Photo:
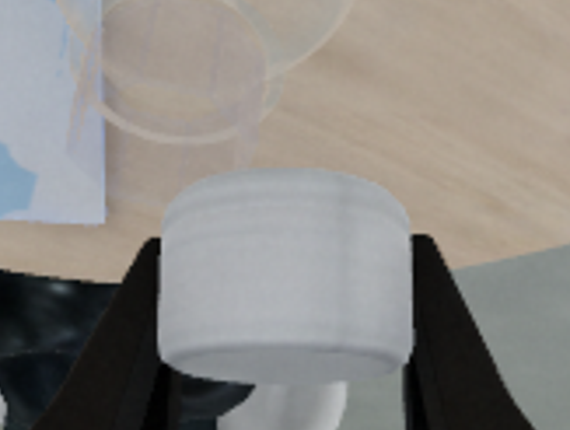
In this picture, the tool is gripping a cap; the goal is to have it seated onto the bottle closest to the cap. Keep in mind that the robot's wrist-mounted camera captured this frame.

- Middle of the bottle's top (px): [158, 148]
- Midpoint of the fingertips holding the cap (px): [290, 260]
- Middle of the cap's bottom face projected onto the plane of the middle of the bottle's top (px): [288, 165]
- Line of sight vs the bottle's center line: 48°
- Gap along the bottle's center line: 7.2 mm
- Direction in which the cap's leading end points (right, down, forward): [0.01, -0.97, 0.24]
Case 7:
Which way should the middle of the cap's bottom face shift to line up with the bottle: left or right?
Left
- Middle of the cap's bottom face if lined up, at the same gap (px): [151, 188]
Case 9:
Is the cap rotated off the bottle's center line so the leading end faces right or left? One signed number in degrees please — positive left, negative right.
4
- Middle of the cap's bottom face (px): [286, 206]
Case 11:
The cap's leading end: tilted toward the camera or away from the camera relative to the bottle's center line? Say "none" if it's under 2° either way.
Toward
